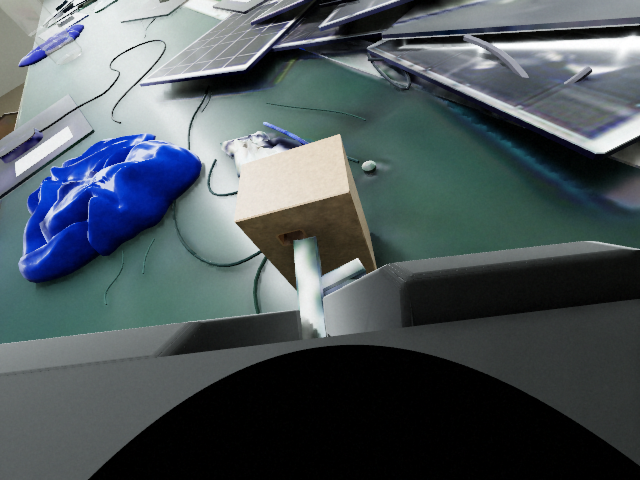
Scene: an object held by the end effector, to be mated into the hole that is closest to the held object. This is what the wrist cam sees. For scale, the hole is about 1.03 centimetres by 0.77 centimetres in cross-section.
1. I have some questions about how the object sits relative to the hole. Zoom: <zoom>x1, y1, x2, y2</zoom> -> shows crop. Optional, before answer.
<zoom>230, 210, 390, 370</zoom>
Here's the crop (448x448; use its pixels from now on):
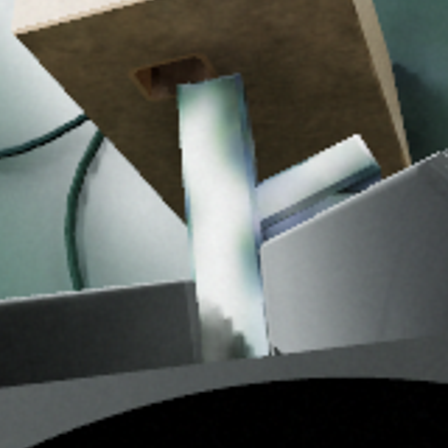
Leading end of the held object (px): (213, 89)
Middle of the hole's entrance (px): (175, 78)
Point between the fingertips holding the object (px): (234, 322)
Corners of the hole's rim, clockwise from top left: (132, 71), (198, 55), (216, 84), (153, 99)
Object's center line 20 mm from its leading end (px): (217, 217)
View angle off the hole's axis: 54 degrees
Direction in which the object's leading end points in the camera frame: [-0.06, -0.82, 0.57]
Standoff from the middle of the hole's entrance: 4.2 mm
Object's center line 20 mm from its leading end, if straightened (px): (218, 217)
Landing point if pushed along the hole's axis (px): (211, 65)

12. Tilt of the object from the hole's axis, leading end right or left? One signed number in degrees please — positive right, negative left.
0

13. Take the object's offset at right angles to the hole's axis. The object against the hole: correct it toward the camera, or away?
away

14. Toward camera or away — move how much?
3.0 mm away from the camera.

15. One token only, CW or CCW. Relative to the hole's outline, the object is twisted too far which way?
CW

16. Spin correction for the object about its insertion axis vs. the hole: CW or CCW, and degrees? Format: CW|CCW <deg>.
CCW 8
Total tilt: 1 degree
